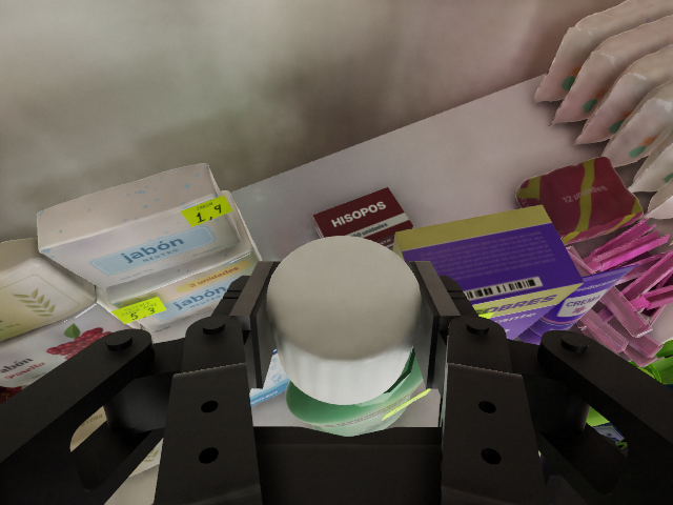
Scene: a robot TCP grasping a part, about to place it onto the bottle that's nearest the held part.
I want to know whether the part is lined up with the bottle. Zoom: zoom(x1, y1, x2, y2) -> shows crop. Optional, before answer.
zoom(230, 240, 470, 480)
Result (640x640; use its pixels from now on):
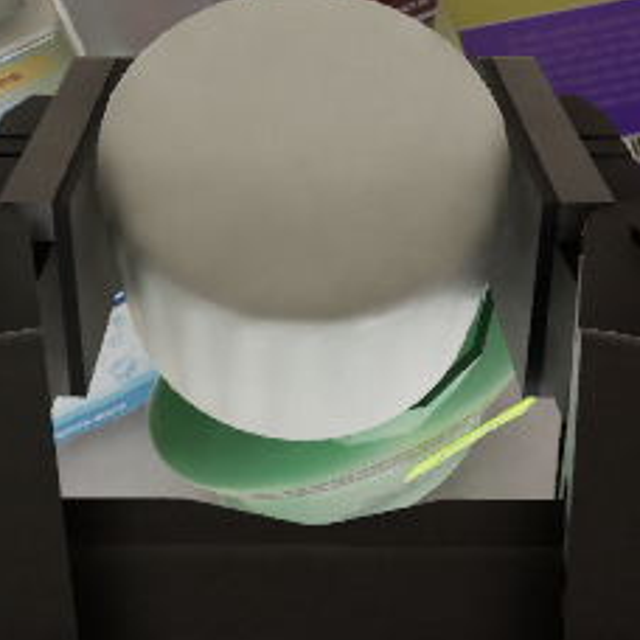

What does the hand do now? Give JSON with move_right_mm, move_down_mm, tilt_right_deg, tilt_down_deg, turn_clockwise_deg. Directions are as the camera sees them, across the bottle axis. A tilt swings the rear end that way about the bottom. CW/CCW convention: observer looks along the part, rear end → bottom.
{"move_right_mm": 7.5, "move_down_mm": -2.0, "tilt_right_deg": -2, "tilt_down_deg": 9, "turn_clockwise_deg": 0}

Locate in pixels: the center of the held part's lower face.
(301, 272)

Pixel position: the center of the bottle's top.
(358, 275)

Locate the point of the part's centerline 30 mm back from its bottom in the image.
(305, 152)

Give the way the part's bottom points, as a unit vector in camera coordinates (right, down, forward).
[0.00, 0.59, 0.81]

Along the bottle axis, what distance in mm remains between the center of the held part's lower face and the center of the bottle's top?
Unclear when looking along the axis: about 0 to 15 mm. A look from the side would help.

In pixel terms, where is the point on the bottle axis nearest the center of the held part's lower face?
(360, 256)
